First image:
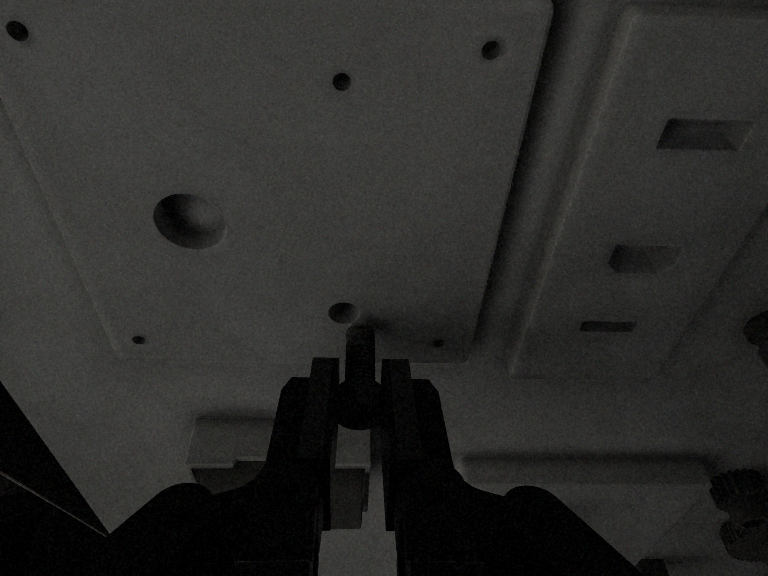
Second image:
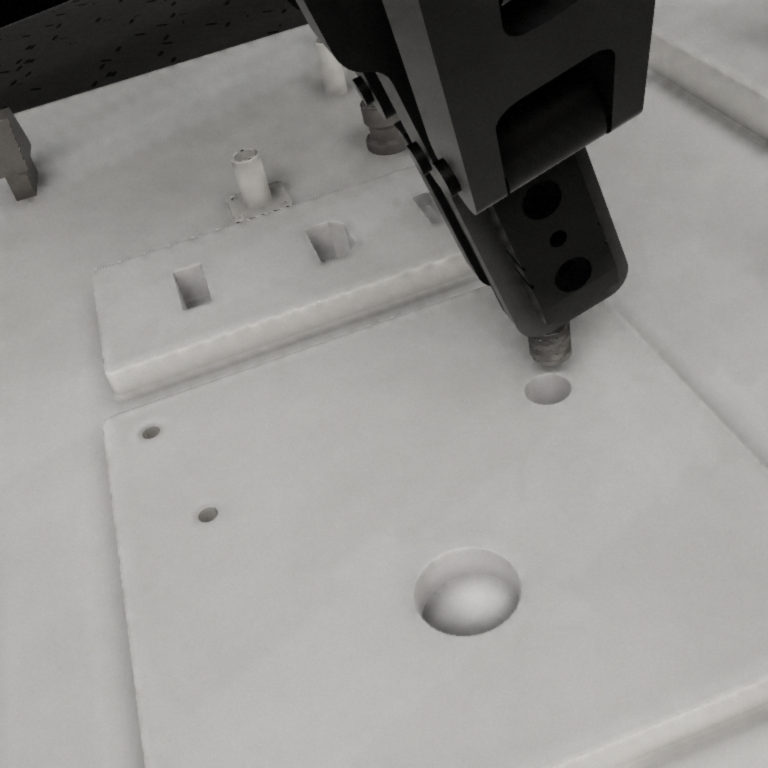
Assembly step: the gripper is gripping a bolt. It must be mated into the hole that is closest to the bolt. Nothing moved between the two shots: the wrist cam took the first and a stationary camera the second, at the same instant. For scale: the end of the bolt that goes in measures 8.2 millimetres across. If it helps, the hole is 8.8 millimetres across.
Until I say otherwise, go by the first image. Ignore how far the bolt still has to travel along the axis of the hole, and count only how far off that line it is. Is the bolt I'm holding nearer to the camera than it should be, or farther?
It's farther than it should be.
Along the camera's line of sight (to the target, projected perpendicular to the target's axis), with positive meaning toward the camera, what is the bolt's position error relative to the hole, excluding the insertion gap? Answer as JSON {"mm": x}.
{"mm": -3}
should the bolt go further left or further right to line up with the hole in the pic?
further left
